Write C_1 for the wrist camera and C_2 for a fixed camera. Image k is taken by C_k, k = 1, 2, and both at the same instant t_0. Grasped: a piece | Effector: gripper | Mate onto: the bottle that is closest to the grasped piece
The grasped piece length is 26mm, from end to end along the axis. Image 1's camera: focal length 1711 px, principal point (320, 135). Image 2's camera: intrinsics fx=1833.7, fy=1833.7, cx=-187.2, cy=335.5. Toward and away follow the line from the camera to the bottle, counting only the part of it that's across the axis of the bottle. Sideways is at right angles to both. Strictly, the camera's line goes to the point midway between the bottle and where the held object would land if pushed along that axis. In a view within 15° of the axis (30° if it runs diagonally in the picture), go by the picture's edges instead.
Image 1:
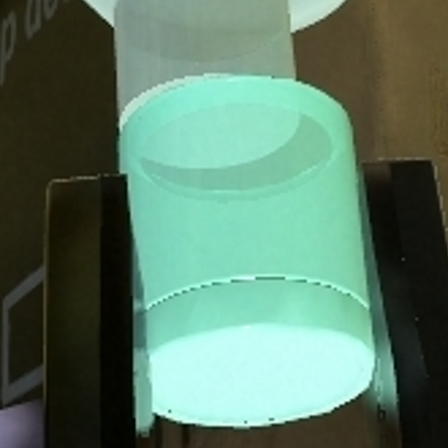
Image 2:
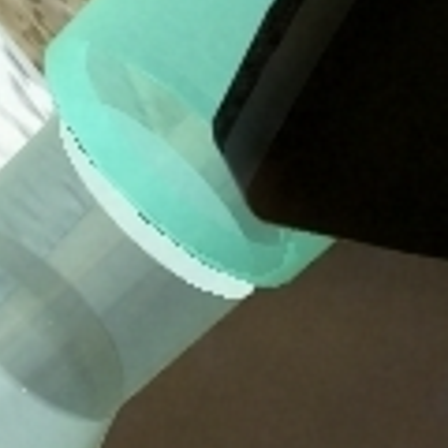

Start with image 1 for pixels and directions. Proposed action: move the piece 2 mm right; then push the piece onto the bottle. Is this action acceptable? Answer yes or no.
No. That move goes the wrong way. Move the piece 2 mm left. Then guide it straight on.
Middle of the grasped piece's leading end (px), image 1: (235, 136)
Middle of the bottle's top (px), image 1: (210, 123)
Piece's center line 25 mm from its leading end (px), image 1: (253, 375)
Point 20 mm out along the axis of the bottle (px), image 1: (223, 310)
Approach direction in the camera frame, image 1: [-0.09, -0.86, 0.51]
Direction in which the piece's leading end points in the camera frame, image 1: [-0.09, -0.85, 0.51]
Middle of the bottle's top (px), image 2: (158, 195)
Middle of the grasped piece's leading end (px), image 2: (169, 160)
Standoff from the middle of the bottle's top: 1 mm
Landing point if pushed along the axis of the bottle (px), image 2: (154, 175)
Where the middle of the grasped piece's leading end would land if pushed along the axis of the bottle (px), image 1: (234, 123)
